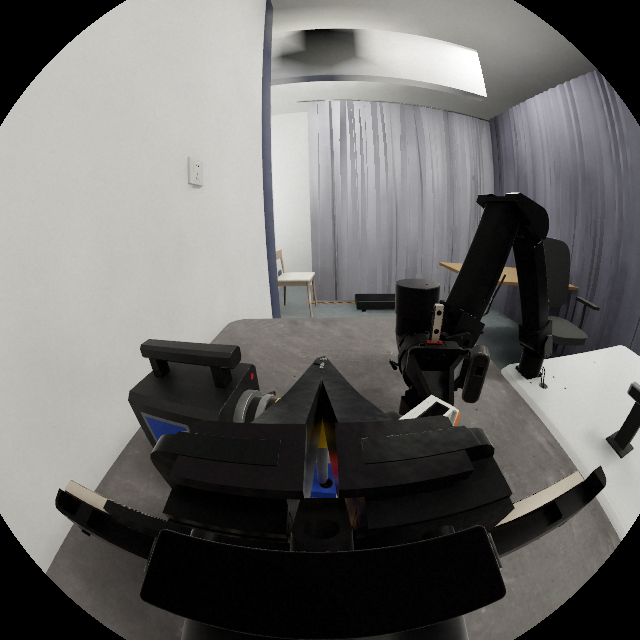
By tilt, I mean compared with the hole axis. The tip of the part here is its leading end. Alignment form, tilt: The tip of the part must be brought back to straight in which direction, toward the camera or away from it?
The tip must be brought back 4° toward the camera.

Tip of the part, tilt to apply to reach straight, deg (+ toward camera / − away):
4°

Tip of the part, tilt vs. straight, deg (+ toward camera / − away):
-4°

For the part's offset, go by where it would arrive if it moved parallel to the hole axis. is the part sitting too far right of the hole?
no
